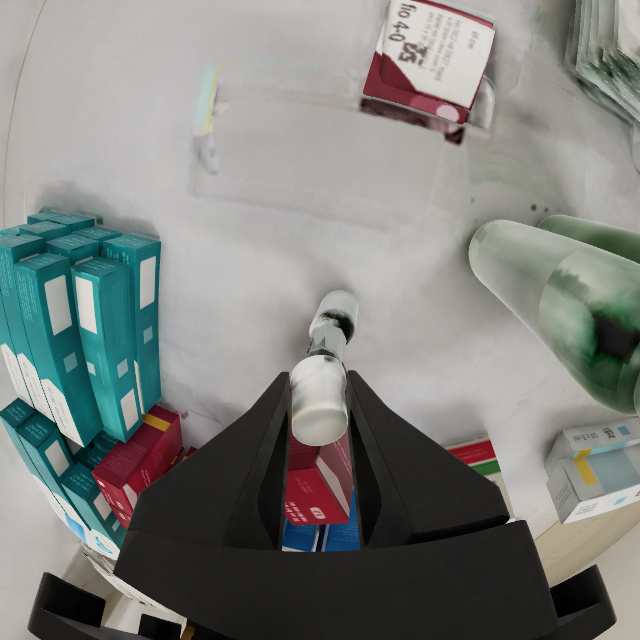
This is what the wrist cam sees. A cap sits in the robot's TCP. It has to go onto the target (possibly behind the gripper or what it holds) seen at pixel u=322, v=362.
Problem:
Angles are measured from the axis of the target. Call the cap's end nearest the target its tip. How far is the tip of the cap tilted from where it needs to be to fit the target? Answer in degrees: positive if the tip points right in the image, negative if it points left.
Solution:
-10.9°
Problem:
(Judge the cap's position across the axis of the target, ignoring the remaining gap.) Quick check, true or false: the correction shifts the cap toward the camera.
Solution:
False
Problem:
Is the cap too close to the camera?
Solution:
Yes.
